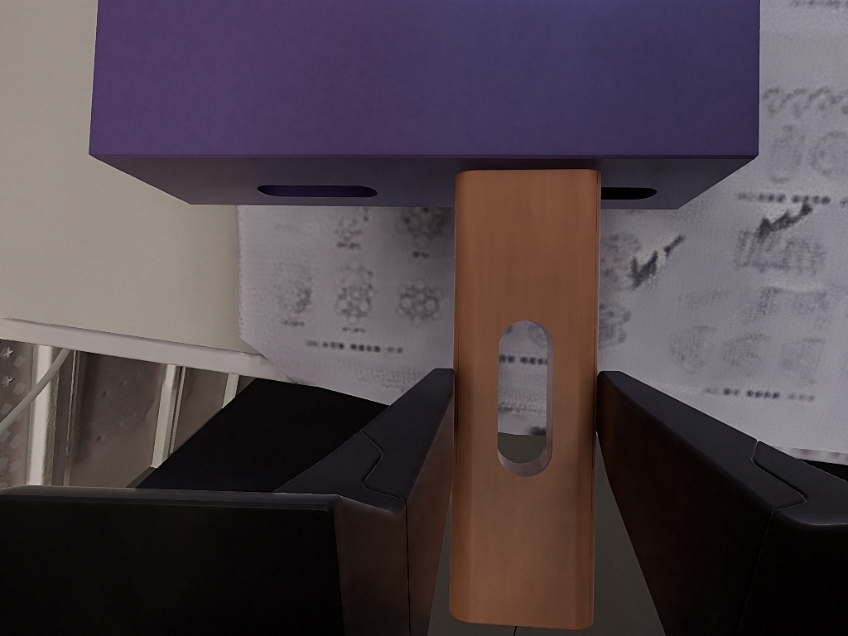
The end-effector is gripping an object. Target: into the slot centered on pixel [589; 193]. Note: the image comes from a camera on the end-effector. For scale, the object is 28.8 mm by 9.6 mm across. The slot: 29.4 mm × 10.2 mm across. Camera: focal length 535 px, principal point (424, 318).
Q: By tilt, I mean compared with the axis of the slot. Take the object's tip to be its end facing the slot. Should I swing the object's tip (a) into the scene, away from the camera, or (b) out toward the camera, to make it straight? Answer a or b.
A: a
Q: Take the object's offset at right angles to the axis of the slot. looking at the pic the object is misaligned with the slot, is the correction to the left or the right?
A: to the right
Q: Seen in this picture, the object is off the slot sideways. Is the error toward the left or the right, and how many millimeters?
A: Toward the left, 13.3 mm
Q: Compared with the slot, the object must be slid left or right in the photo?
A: Right
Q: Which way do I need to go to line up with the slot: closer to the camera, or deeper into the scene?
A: Deeper into the scene.
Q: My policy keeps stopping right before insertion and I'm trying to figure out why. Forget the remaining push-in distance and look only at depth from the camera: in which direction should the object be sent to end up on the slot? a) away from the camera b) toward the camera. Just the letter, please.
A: a
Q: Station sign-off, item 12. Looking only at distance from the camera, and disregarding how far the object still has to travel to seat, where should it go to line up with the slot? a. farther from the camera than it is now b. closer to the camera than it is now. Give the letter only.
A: a
